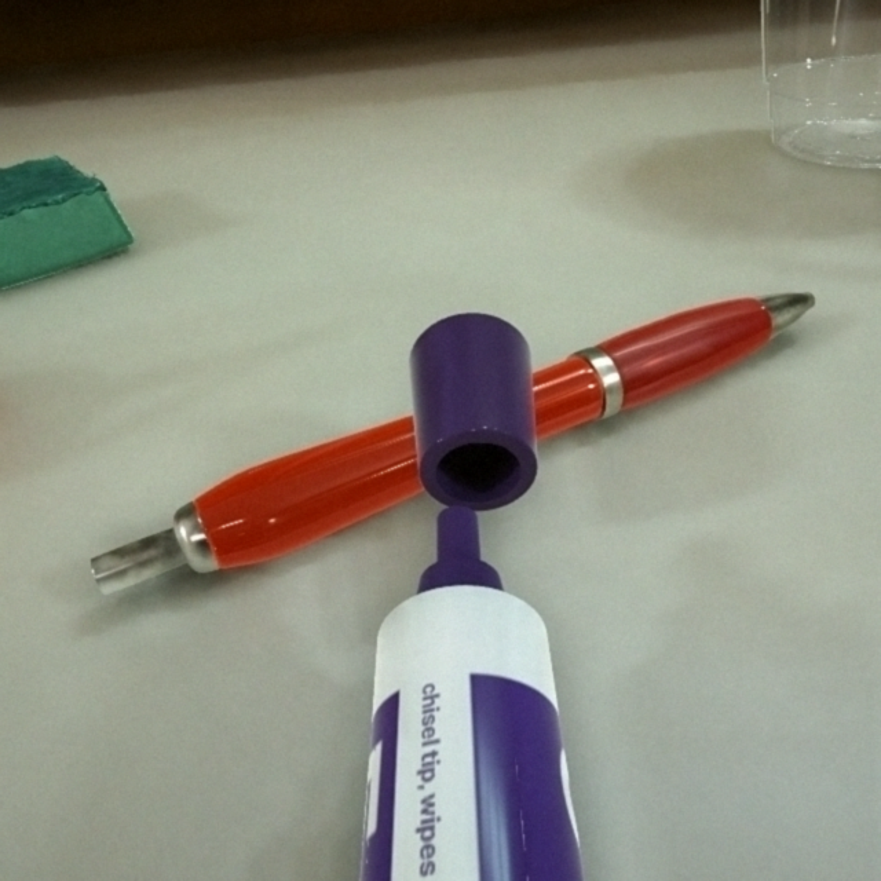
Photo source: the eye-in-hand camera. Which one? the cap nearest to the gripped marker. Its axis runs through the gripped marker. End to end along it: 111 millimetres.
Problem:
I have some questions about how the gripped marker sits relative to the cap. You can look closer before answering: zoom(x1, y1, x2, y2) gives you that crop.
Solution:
zoom(250, 300, 660, 710)
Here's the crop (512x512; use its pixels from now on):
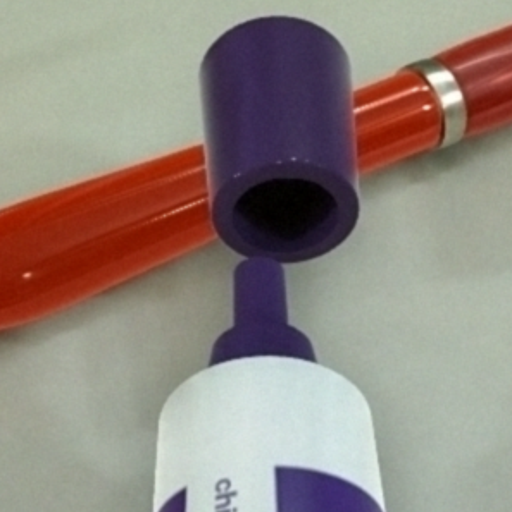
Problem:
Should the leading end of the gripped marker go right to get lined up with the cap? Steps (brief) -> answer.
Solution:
Leading end at [258, 261], cap at [285, 216]
Gap along the axis ≈ 7.8 mm
Pushed straight in, it lands at [256, 204]
Its miss has a component of 28.5 px left
Scale that way ≈ 9.65 px/mm
Offset = 28.5 / 9.65 = 3.0 mm
So: yes
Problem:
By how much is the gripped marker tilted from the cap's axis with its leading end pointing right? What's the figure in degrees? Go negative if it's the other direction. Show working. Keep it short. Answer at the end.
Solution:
Leading end at [258, 261]
20 mm back along its center line: [265, 433]
If it were straight, that would be at [266, 447]
The difference has a component of 0.2 px left
At about 12.48 px/mm, that's 0.2 / 12.48 = 0.0 mm
Its back end leans asin(0.0 / 20) = 0° that way
So: 0
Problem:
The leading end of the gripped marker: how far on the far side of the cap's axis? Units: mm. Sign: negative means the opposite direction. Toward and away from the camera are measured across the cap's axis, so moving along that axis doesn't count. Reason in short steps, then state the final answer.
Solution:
Leading end at [258, 261], cap at [285, 216]
Gap along the axis ≈ 7.8 mm
Pushed straight in, it lands at [256, 204]
Its miss has a component of 13.8 px closer to the camera
Scale that way ≈ 6.72 px/mm
Offset = 13.8 / 6.72 = 2.1 mm
So: -2.1
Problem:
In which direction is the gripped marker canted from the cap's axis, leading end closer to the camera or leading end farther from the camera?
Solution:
farther
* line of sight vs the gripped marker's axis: 43 degrees
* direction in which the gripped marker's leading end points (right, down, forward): [-0.01, -0.61, 0.79]
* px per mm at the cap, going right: 9.6
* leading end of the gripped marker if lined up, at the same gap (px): [289, 273]
